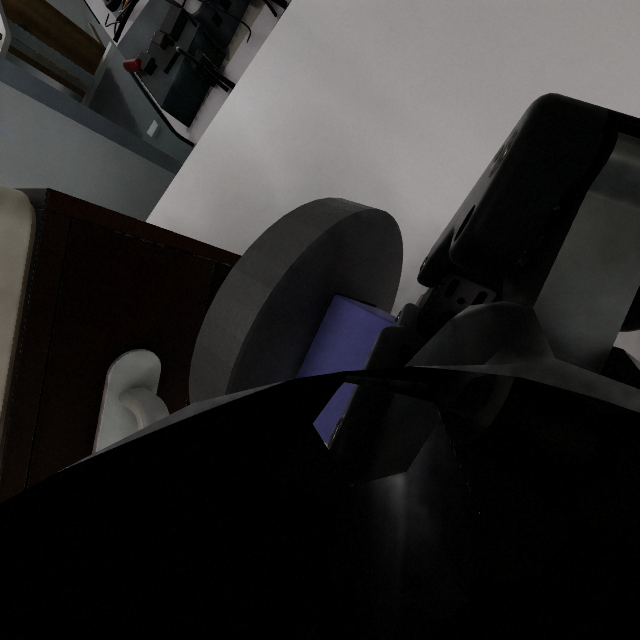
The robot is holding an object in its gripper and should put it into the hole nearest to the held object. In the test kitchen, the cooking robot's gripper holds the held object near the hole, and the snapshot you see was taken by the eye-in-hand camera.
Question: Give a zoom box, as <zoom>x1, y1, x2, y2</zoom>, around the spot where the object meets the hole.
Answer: <zoom>180, 220, 420, 460</zoom>
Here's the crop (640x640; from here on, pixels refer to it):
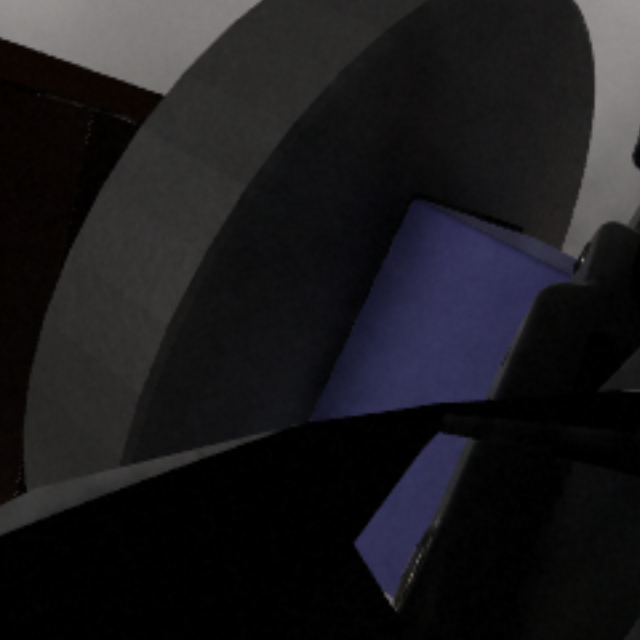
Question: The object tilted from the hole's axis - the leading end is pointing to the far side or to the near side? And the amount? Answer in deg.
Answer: 1° to the far side
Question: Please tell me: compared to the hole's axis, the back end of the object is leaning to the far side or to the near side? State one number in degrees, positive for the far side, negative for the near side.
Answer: -1
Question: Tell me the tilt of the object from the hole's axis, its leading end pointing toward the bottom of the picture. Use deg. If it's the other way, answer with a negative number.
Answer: -1
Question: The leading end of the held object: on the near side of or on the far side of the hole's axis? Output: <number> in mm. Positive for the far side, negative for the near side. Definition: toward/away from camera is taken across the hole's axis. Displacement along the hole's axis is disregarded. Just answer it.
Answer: -4.0
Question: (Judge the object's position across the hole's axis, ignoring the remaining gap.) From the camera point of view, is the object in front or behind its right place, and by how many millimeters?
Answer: In front, 4.0 mm
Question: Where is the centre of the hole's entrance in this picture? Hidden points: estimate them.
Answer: (417, 342)
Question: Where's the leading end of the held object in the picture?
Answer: (417, 349)
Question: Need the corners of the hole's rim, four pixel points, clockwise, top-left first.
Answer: (413, 190), (524, 227), (420, 444), (275, 494)
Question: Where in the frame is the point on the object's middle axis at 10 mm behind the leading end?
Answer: (456, 374)
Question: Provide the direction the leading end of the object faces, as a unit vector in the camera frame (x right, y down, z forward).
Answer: [-0.76, -0.44, 0.48]
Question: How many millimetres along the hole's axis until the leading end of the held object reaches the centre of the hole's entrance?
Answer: 2.2 mm
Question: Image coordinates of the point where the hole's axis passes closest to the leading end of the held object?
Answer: (425, 347)
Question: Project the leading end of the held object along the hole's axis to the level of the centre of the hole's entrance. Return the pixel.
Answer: (408, 344)
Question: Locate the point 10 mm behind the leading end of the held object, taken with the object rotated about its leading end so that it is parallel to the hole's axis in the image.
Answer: (457, 373)
